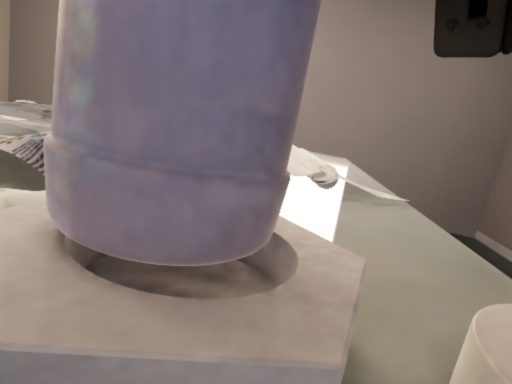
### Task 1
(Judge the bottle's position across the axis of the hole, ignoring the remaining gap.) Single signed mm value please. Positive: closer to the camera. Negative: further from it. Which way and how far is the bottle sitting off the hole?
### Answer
-3
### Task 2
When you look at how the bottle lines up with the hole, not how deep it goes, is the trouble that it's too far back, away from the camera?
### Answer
Yes
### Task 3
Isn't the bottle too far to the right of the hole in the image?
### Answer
No
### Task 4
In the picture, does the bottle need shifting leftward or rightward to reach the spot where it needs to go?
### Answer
It needs shifting rightward.
